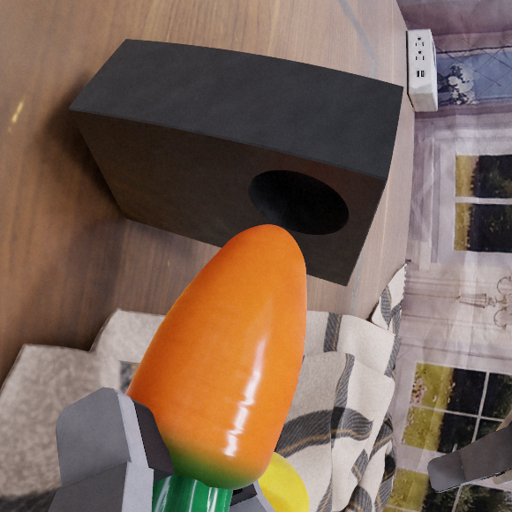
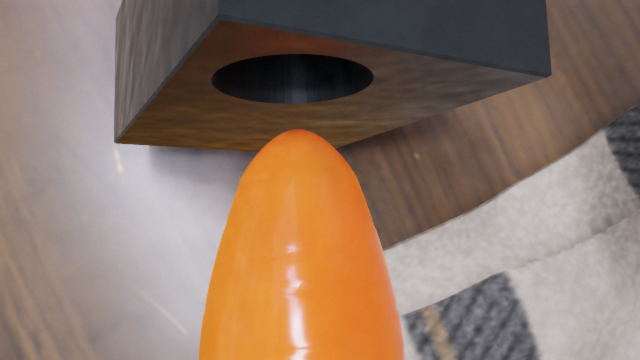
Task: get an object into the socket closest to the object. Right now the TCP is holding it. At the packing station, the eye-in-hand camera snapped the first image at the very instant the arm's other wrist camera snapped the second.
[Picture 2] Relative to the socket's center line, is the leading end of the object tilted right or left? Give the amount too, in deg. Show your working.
Leading end at (297, 130)
30 mm back along its center line: (300, 284)
If it were straight, that would be at (301, 284)
The difference has a component of 0.7 px left
At about 5.26 px/mm, that's 0.7 / 5.26 = 0.1 mm
Its back end leans asin(0.1 / 30) = 0° that way
So: 0°

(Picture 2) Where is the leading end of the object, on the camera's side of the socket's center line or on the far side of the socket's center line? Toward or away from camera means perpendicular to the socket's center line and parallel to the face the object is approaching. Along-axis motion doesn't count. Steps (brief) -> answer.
Picture 2: leading end at (297, 130), socket at (292, 82)
Picture 1: leading end at (277, 229), socket at (297, 205)
Let g be the gap along the axis, d the offset away from picture 2's camera, and s the offset to the right in picture 2
s ≈ 0.7 mm
In picture 2 it looks 9.3 mm out along the axis: 0.96 g + 0.29 d = 9.3
In picture 1 it looks -3.1 mm across the axis (right is positive): -0.82 d + 0.57 s = -3.1
Solving: g = 8.4 mm, d = 4.3 mm
So: far side
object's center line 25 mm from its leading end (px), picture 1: (248, 304)
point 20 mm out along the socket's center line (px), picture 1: (276, 262)
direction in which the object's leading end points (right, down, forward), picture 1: [0.38, -0.83, 0.40]
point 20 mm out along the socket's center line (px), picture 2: (295, 186)
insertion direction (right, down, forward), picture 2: [-0.03, -0.99, 0.12]
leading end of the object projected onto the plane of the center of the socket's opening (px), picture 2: (296, 88)
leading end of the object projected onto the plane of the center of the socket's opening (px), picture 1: (286, 206)
